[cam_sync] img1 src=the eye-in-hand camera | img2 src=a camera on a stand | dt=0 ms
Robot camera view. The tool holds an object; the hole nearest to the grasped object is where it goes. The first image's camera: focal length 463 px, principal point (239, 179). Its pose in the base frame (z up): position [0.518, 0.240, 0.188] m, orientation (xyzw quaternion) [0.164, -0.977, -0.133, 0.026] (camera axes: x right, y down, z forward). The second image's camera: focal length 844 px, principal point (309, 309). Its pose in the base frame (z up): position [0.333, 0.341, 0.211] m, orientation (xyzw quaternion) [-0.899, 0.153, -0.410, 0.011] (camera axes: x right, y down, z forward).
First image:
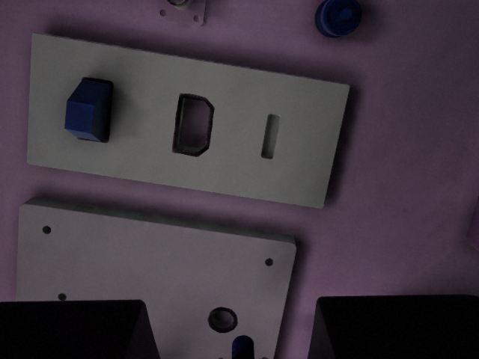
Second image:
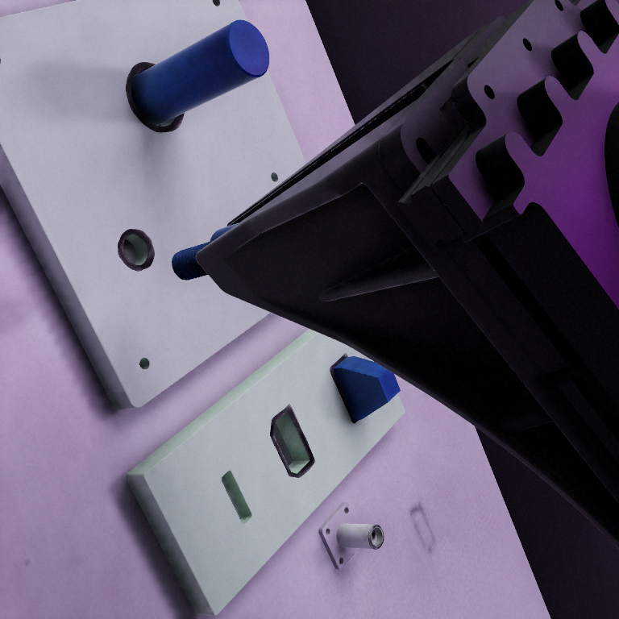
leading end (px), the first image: (243, 344)
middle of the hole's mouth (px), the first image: (222, 320)
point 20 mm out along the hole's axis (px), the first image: (221, 349)
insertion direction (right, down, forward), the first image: [-0.01, -0.27, 0.96]
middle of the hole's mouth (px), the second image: (136, 249)
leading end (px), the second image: (183, 265)
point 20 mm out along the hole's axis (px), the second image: (180, 235)
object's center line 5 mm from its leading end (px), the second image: (195, 262)
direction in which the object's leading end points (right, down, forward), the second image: [-0.74, 0.15, 0.65]
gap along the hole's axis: 24.5 mm
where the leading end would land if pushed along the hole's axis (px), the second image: (129, 281)
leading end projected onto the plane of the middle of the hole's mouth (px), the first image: (242, 308)
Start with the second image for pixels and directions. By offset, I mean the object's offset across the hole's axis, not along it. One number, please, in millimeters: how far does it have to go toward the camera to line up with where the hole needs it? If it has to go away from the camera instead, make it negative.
-6.0 mm
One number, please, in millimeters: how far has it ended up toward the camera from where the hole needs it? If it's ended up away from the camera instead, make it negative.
+6.0 mm
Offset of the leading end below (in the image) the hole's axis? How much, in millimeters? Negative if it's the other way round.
7.9
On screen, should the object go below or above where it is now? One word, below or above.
above
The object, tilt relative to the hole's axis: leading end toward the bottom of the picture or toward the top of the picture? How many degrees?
0°
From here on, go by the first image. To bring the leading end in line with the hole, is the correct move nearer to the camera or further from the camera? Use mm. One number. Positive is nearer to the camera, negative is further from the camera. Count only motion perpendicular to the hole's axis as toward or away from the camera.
-5.7
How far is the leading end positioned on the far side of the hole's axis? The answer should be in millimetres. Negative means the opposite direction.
-5.7
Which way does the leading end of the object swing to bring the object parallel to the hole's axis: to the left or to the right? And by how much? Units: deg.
left, 1°
